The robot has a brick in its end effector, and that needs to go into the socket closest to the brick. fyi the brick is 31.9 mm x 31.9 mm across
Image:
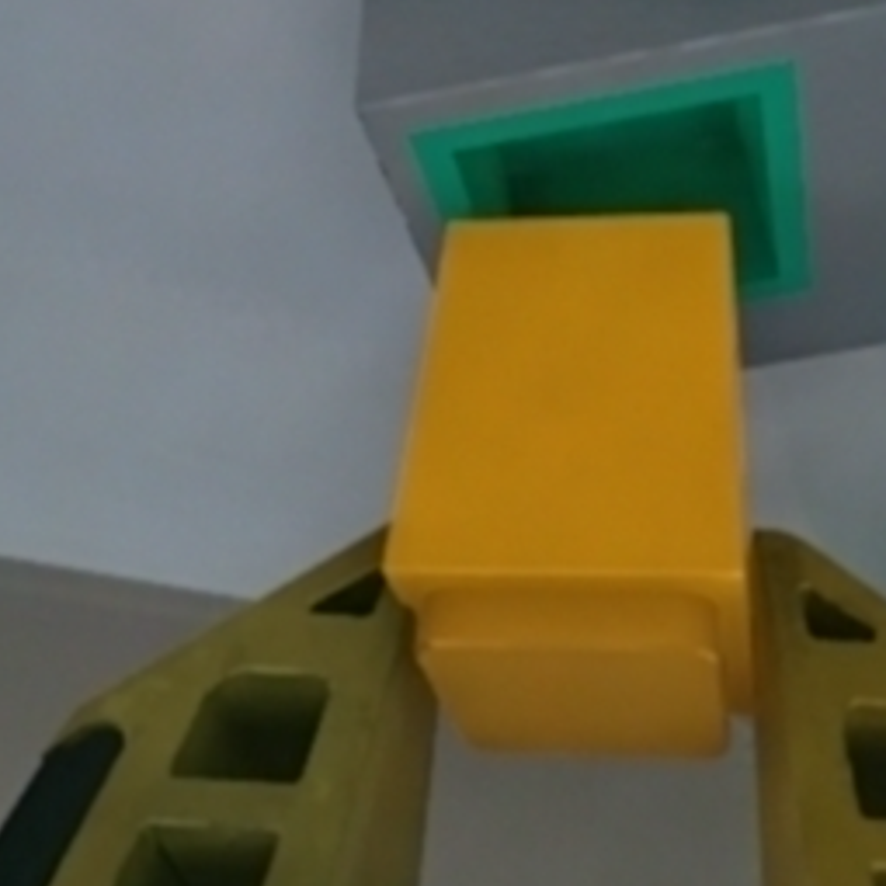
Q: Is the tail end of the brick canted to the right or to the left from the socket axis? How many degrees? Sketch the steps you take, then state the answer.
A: Leading end at (601, 301)
30 mm back along its center line: (588, 556)
If it were straight, that would be at (635, 555)
The difference has a component of 46.5 px to the left
At about 9.92 px/mm, that's 46.5 / 9.92 = 4.7 mm
Its tail end leans asin(4.7 / 30) = 9° that way, so its leading end points to the right
Answer: left, 9°
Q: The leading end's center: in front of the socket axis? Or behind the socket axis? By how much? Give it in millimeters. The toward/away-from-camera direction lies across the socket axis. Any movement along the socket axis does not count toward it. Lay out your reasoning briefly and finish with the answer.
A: Leading end at (601, 301), socket at (627, 219)
Gap along the axis ≈ 6.8 mm
Pushed straight in, it lands at (595, 255)
Its miss has a component of 31.0 px away from the viewer
Scale that way ≈ 5.01 px/mm
Offset = 31.0 / 5.01 = 6.2 mm
Answer: behind, 6.2 mm
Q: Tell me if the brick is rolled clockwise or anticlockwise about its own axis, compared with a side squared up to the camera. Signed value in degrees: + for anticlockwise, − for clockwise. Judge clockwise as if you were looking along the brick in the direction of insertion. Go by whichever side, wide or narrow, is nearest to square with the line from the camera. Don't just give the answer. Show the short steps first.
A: Across its leading end, its midline runs from (474, 304) to (734, 298)
Square to the camera, that would run from (471, 292) to (733, 310)
So it's rolled about 9° anticlockwise
Answer: 9
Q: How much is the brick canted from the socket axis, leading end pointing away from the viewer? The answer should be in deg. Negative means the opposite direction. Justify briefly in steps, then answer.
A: If it were straight, the brick would be seen about 56° from end-on
It's seen about 55° from end-on
Its tail end leans 56 - 55 = 1° toward the viewer, so its leading end points away from the viewer
Answer: 1
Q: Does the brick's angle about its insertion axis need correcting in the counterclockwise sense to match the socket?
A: Yes.
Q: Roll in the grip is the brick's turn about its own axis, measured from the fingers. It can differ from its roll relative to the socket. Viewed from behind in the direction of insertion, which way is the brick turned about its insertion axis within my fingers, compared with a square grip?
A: Anticlockwise
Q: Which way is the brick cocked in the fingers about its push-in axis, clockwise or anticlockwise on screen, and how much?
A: anticlockwise, 5°
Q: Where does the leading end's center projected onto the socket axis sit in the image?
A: (634, 265)
